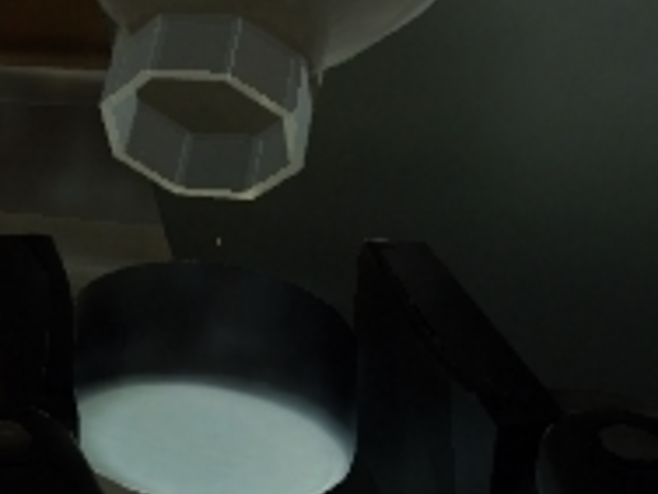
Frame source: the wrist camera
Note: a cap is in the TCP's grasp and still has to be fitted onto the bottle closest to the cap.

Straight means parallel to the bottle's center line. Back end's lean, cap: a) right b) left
a
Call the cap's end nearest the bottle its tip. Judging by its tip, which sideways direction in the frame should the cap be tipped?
Right
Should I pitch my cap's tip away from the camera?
Yes.
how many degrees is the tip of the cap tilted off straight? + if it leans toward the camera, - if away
+3.0°
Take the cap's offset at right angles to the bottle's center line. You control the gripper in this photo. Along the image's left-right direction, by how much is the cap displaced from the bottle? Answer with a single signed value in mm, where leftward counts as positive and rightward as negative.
-5 mm
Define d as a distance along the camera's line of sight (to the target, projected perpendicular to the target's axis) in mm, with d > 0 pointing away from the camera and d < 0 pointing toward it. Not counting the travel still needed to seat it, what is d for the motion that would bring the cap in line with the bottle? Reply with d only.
2
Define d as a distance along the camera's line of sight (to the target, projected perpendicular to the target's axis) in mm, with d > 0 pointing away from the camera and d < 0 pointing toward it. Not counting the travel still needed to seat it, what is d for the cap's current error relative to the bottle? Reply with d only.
-2
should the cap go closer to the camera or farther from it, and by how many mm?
farther from the camera, 2 mm
